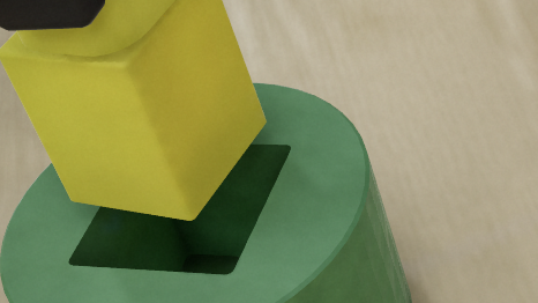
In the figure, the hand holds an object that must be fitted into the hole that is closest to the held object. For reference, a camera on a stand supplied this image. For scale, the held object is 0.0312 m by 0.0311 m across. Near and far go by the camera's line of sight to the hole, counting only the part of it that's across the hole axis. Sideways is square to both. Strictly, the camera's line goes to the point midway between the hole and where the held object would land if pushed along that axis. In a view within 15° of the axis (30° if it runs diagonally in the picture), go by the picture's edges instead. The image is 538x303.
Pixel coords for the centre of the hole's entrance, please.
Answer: (181, 203)
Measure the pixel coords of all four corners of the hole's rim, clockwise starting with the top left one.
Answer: (138, 141), (293, 145), (231, 275), (66, 265)
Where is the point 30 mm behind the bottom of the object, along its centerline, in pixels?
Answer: (118, 42)
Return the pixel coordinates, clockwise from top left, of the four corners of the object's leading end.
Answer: (148, 106), (268, 120), (193, 222), (68, 202)
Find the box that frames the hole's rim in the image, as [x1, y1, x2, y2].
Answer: [66, 141, 293, 275]
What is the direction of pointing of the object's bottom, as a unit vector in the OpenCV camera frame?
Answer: [0.24, 0.74, 0.63]
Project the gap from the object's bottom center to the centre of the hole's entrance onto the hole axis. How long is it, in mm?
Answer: 6 mm
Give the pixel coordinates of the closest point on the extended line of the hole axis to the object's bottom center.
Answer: (172, 184)
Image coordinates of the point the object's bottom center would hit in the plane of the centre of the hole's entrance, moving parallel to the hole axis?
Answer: (178, 180)
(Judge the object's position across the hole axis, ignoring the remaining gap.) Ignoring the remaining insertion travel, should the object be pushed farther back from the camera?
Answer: No.
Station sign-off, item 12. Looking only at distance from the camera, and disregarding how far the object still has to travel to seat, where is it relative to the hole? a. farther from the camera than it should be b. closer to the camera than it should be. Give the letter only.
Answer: a
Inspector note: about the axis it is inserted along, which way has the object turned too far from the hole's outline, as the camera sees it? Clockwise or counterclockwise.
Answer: clockwise
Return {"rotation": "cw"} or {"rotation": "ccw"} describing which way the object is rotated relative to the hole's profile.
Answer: {"rotation": "cw"}
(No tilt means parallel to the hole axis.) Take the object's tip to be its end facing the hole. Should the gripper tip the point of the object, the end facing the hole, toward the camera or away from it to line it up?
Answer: Away from it
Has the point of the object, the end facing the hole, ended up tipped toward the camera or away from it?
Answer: Toward the camera
